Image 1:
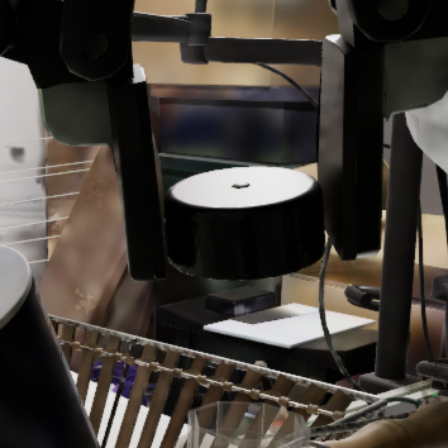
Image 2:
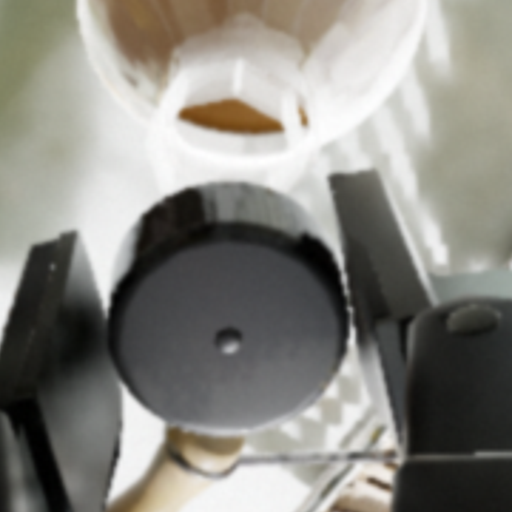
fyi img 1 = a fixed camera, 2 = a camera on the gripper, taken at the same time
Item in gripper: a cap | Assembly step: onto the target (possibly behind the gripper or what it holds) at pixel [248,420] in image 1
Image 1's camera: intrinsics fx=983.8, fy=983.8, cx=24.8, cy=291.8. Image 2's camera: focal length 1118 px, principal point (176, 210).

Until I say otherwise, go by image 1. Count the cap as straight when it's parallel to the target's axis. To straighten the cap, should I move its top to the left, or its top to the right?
Top to the right

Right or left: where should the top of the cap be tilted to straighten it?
right

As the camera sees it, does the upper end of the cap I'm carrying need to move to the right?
Yes

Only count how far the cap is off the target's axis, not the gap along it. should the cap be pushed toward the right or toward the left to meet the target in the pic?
toward the right

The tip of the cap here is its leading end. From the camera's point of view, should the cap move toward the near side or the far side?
Toward the far side.

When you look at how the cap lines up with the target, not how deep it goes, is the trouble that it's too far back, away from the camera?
No

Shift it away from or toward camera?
Away

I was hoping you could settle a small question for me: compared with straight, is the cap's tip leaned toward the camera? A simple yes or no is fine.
No
